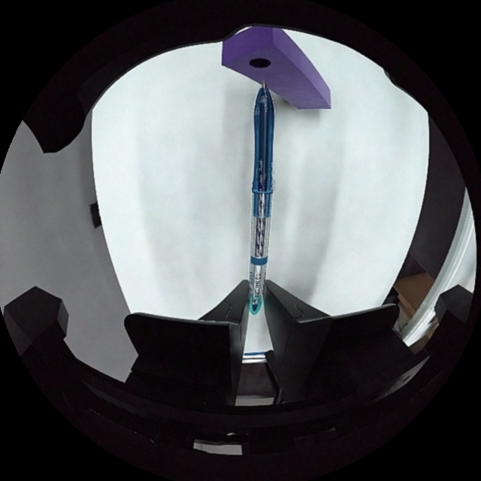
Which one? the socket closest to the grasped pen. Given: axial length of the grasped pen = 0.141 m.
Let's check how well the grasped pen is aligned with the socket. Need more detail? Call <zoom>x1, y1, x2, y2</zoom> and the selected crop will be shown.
<zoom>210, 20, 350, 160</zoom>
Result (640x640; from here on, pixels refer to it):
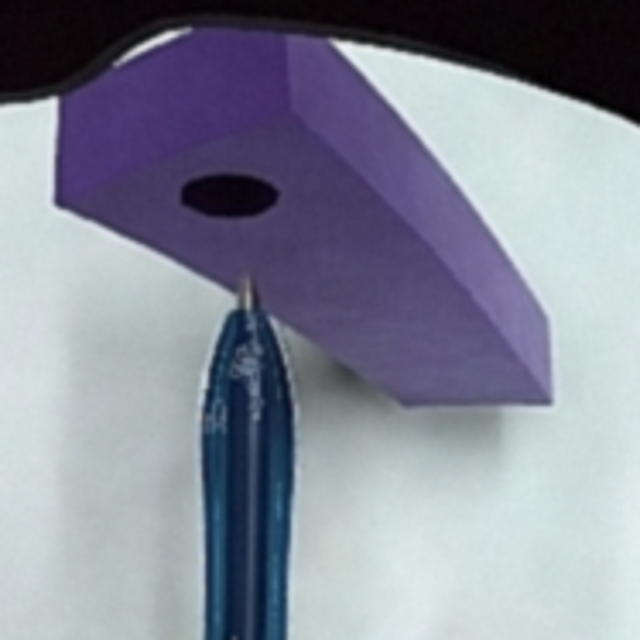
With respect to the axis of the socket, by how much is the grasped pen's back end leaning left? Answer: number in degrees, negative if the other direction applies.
0
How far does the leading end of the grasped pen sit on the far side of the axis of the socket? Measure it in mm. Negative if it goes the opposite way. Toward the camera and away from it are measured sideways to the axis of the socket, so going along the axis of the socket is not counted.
-4.5
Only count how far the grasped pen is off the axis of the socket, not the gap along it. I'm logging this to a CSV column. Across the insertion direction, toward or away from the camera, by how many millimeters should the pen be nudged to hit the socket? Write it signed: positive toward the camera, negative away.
-4.5
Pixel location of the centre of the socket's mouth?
(230, 197)
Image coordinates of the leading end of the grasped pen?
(247, 271)
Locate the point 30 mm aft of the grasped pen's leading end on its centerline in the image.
(247, 538)
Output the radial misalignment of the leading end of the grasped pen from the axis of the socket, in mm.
4.7 mm
